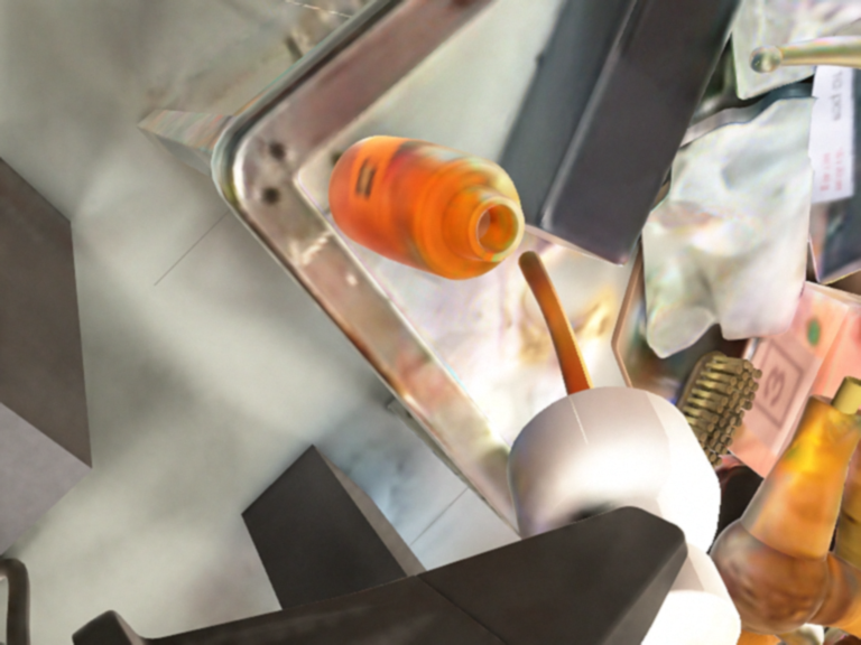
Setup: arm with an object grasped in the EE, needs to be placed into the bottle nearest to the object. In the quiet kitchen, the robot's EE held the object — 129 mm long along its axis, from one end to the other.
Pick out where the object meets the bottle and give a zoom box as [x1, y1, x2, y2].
[450, 160, 620, 330]
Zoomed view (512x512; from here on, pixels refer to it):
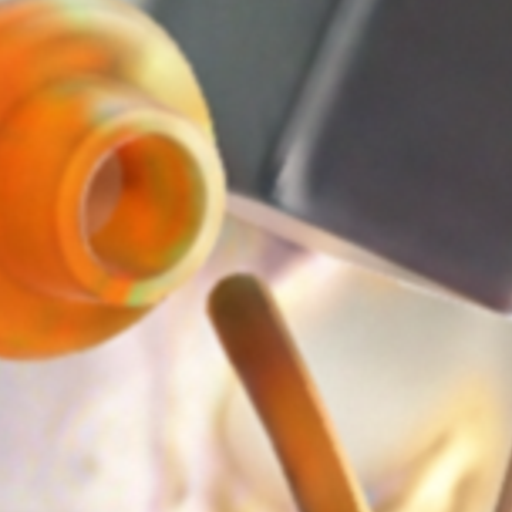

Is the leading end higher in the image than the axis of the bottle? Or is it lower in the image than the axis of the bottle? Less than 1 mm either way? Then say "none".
Lower

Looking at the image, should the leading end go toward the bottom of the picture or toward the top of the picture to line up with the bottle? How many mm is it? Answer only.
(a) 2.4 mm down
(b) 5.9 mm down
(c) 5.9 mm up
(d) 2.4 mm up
c

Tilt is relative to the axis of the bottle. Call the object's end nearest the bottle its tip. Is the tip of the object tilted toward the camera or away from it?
away

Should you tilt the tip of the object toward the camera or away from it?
toward

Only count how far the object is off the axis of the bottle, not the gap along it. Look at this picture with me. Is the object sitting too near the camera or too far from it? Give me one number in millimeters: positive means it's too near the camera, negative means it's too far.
-6.7 mm

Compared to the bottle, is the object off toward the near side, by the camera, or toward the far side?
Toward the far side, 6.7 mm.

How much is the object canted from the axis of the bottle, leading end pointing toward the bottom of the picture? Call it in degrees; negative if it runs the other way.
-19.8

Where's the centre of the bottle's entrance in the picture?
(144, 207)

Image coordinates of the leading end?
(238, 301)

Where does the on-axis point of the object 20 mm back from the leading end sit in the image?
(275, 394)

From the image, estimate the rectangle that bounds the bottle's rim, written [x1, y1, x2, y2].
[82, 136, 204, 278]

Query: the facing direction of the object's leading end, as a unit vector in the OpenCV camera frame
[-0.05, -0.50, 0.86]

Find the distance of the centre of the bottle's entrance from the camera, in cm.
23.0 cm

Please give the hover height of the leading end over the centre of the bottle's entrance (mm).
11.7

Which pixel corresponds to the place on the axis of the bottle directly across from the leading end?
(205, 226)

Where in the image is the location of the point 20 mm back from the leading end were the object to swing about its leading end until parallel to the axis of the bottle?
(357, 343)

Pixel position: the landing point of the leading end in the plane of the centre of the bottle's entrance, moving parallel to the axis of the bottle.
(177, 279)
